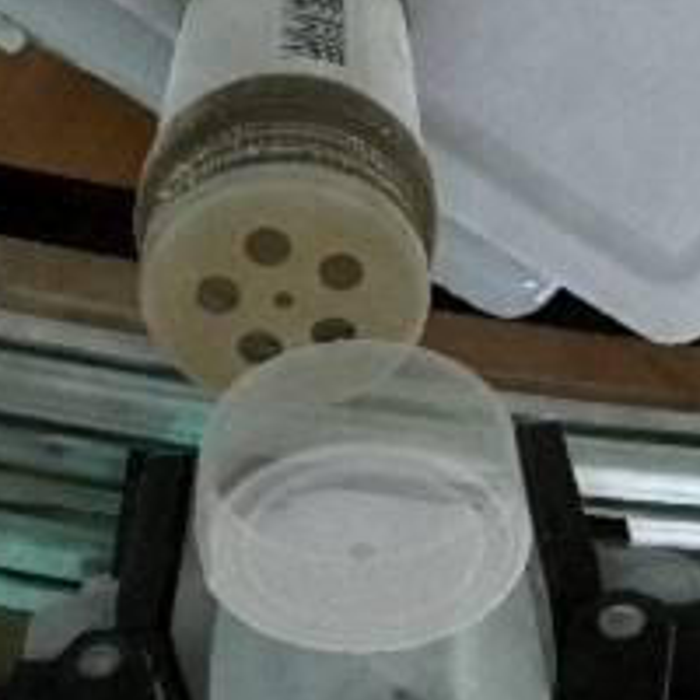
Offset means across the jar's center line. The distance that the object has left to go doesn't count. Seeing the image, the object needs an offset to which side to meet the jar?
The left

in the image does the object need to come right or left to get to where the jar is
left

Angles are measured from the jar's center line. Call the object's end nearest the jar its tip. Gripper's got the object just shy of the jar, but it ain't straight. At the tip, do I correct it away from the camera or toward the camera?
Away

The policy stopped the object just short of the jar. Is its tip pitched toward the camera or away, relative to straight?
Its tip is pitched toward the camera.

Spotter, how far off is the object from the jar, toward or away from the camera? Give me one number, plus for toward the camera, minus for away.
-21.7 mm

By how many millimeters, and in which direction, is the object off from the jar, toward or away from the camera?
21.7 mm away from the camera
